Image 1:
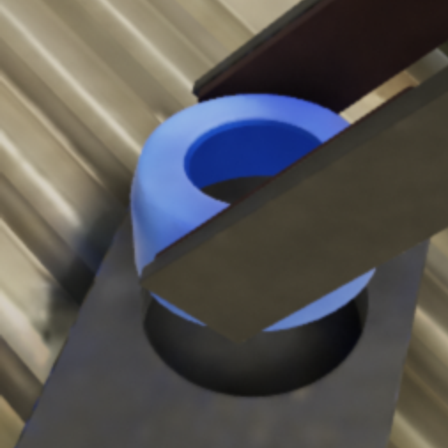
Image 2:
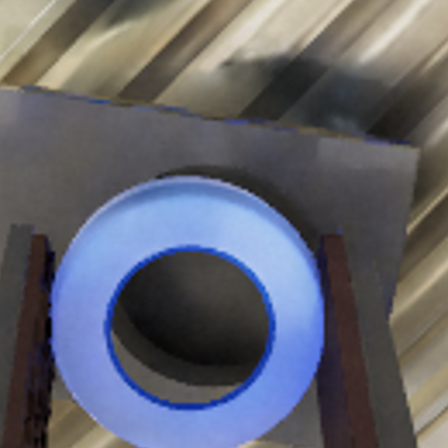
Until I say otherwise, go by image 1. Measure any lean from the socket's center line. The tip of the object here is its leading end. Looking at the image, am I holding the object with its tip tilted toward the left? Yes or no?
No
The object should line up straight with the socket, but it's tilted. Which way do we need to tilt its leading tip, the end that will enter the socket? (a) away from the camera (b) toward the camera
a
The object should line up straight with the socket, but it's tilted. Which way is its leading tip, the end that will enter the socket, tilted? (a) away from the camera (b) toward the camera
b
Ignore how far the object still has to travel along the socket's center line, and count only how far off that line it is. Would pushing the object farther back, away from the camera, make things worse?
No
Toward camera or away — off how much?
1.1 mm toward the camera.
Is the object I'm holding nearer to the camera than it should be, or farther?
It's nearer than it should be.
